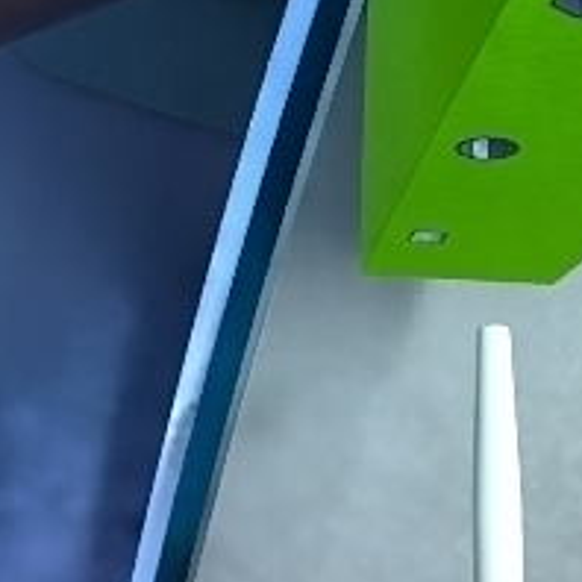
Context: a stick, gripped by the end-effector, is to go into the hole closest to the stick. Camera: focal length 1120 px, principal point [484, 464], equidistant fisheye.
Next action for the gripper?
Swing the stick's rear end 3° toward the viewer, pivoting on its leading end. Shift the stick 3 mm toward the viewer. Then guide it straight in.
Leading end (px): [492, 324]
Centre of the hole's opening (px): [487, 148]
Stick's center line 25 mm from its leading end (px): [497, 573]
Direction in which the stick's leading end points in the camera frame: [-0.02, -1.00, 0.02]
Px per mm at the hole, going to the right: 9.9
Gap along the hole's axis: 18 mm
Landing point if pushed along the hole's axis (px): [492, 159]
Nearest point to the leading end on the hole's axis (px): [487, 317]
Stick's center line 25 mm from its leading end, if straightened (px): [493, 574]
